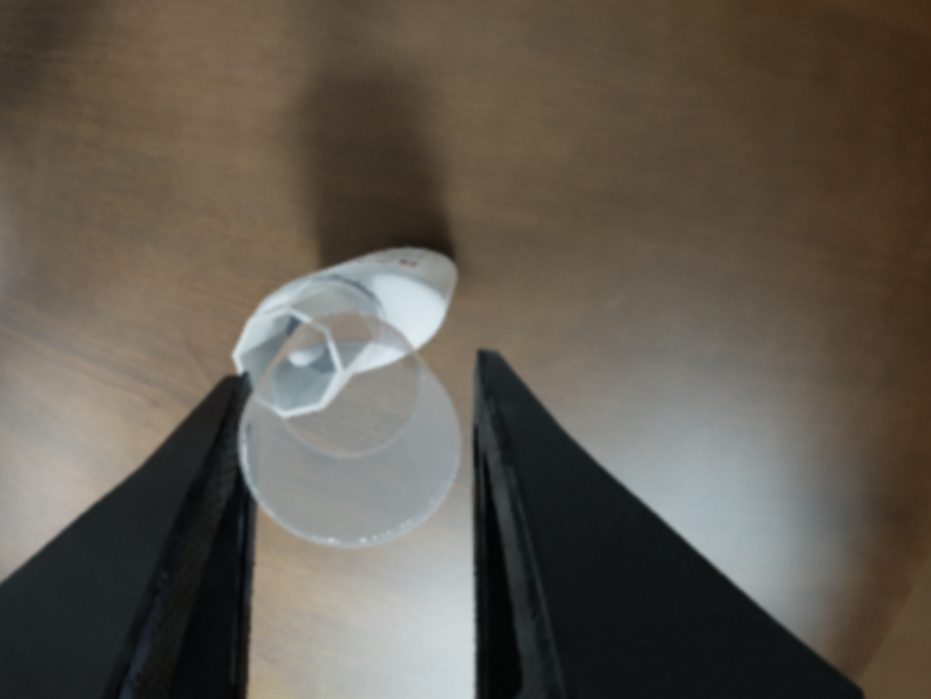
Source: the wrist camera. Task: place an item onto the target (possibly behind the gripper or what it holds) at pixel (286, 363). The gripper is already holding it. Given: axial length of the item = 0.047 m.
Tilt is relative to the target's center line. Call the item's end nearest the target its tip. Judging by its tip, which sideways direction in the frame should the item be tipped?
Right
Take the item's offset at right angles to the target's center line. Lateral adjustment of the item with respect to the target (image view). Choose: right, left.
Left
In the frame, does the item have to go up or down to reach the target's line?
It has to go up in the frame.
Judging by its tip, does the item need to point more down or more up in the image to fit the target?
up
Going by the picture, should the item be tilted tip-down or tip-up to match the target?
tip-up
